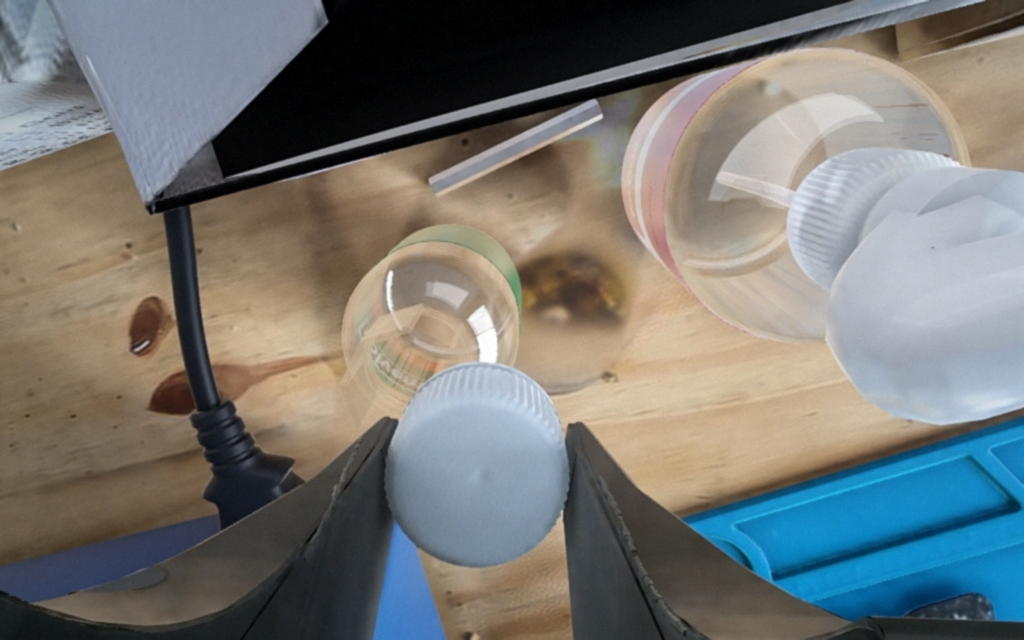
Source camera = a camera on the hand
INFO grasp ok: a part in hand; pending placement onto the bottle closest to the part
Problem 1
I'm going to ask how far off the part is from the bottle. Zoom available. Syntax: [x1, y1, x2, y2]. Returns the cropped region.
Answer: [200, 120, 720, 640]
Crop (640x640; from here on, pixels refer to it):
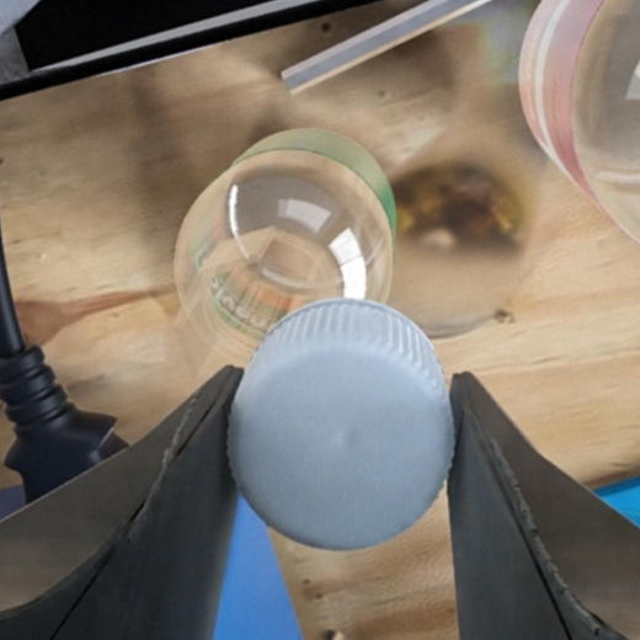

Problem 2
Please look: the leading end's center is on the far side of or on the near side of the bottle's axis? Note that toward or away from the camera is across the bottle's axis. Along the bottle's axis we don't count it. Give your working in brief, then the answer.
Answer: Leading end at [345, 394], bottle at [252, 332]
Gap along the axis ≈ 6.8 mm
Pushed straight on, it lands at [347, 378]
Its miss has a component of 19.2 px to the far side
Scale that way ≈ 5.71 px/mm
Offset = 19.2 / 5.71 = 3.4 mm
=> Far side

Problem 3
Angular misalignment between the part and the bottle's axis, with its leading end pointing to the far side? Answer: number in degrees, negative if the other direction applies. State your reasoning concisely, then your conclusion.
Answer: If it were straight, the part would be seen about 23° from end-on
It's seen about 18° from end-on
Its tail end leans 23 - 18 = 5° to the near side, so its leading end points to the far side
=> 5

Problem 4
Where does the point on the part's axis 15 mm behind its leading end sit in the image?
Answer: [342, 427]

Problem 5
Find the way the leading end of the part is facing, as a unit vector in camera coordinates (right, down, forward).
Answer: [-0.01, -0.16, 0.99]

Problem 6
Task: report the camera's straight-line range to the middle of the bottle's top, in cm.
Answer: 15.9 cm

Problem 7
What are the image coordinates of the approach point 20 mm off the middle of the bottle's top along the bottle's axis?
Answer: [231, 378]

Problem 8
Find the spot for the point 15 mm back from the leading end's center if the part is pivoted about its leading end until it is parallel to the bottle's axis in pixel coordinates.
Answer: [339, 435]
